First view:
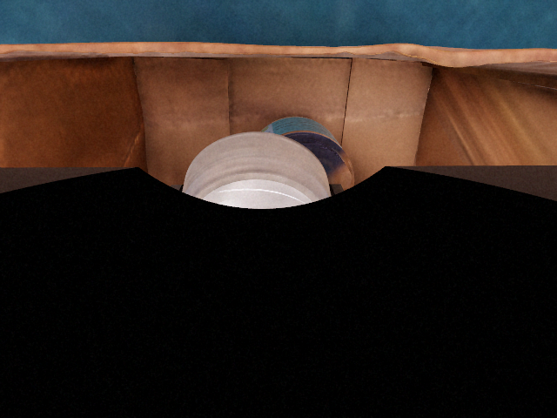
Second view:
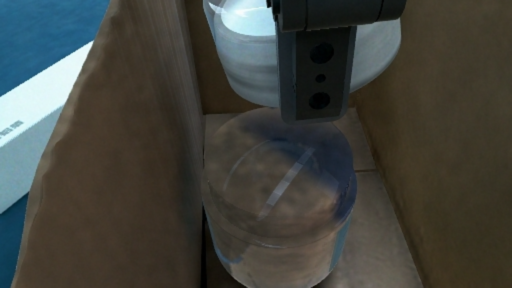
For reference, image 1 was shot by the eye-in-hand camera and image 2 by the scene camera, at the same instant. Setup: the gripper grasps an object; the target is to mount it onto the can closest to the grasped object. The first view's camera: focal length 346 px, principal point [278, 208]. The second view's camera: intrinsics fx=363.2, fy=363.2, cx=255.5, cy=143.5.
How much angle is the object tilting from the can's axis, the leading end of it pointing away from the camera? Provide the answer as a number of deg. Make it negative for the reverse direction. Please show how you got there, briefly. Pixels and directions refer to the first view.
If it were straight, the object would be seen about 25° from end-on
It's seen about 40° from end-on
Its rear end leans 40 - 25 = 15° further from the camera, so its leading end points nearer to the camera
=> -15

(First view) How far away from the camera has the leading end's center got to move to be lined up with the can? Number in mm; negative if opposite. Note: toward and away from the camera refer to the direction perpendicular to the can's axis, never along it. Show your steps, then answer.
The first view: leading end at [257, 195], can at [303, 196]
The second view: leading end at [308, 49], can at [277, 153]
Let g be the gap along the axis, d the offset away from the first view's camera, and s the offset to the right in the first view
s ≈ -25.0 mm
In the first view it looks -7.3 mm out along the axis: 0.44 g + 0.89 d + 0.12 s = -7.3
In the second view it looks 43.2 mm out along the axis: 0.68 g - 0.2 d - 0.7 s = 43.2
Solving: g = 31.8 mm, d = -20.5 mm
=> 20.5

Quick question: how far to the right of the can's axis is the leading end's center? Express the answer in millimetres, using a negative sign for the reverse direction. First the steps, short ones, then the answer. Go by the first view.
Leading end at [257, 195], can at [303, 196]
Gap along the axis ≈ 31.5 mm
Pushed straight on, it lands at [256, 172]
Its miss has a component of 42.3 px to the left
Scale that way ≈ 1.69 px/mm
Offset = 42.3 / 1.69 = 25.0 mm
=> -25.0
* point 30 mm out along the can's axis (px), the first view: [311, 220]
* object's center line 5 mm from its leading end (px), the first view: [257, 201]
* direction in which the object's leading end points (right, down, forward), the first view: [-0.04, -0.67, 0.74]
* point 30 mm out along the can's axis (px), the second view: [277, 97]
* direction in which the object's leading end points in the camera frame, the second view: [0.29, 0.67, 0.68]
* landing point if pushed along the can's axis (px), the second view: [304, 107]
